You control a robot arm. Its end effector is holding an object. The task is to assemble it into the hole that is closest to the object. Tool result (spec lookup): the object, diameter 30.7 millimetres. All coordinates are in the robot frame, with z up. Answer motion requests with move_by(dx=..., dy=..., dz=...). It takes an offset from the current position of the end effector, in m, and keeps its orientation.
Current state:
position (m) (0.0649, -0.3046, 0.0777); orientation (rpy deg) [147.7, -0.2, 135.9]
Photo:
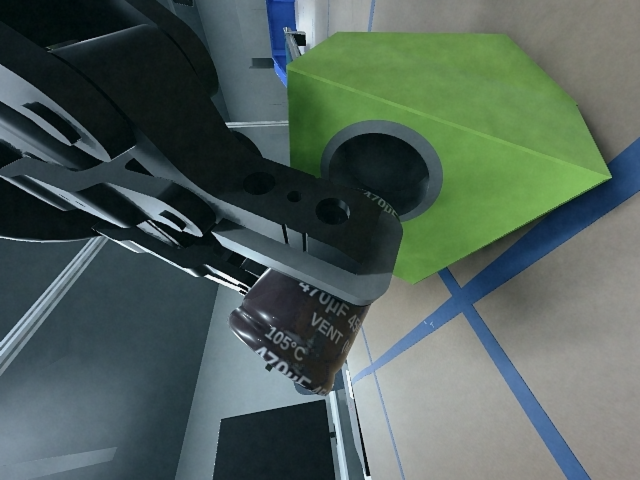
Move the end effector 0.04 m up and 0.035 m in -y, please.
move_by(dx=0.0000, dy=-0.0350, dz=0.0400)
